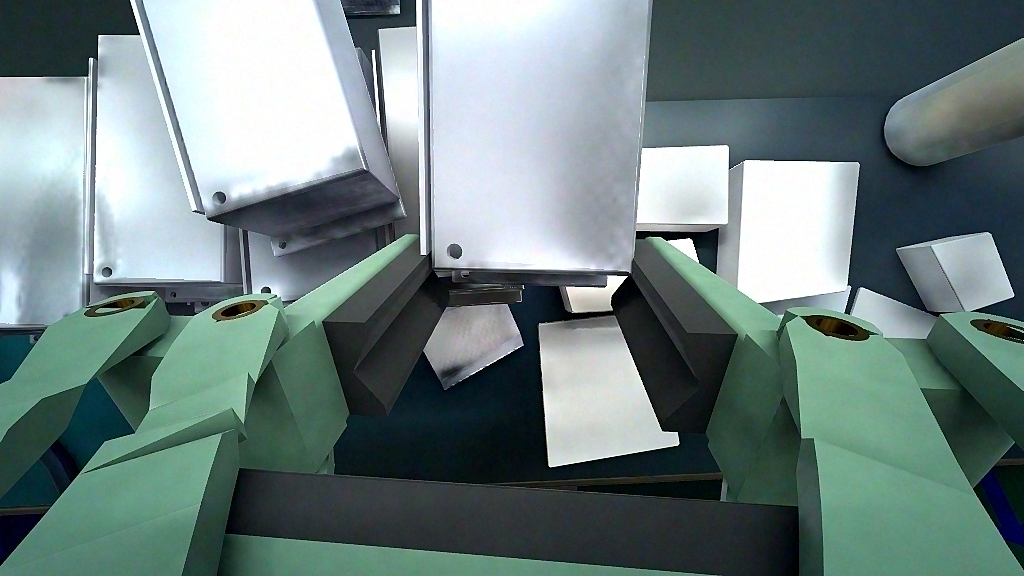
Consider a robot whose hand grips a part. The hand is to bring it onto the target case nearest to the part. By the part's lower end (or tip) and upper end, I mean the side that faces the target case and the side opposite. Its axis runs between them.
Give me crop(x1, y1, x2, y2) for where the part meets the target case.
crop(280, 0, 760, 480)
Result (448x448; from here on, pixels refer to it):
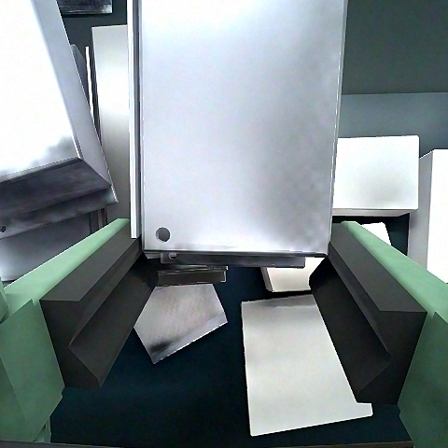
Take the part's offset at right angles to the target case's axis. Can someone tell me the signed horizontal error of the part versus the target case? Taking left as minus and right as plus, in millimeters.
+31 mm
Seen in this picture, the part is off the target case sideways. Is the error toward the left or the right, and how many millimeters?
Toward the right, 31 mm
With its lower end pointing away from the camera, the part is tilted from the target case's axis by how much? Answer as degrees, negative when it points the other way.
8
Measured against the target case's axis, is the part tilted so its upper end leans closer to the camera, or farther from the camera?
closer
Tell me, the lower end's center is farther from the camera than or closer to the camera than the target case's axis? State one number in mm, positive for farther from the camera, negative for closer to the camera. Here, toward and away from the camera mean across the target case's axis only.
-6
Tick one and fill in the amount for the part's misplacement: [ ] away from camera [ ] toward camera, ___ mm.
Toward camera, 6 mm
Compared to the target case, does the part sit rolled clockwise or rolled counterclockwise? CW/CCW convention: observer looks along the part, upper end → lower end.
clockwise
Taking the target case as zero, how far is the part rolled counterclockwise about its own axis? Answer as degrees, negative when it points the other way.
-6
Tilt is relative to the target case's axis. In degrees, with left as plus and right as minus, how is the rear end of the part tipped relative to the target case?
+7°
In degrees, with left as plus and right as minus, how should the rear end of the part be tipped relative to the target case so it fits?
-7°
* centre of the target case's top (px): [158, 135]
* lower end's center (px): [236, 108]
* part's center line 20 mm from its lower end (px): [234, 82]
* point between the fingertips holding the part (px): [232, 249]
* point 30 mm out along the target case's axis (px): [142, 94]
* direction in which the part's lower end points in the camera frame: [0.08, -0.14, 0.99]
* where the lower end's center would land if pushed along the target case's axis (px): [231, 140]
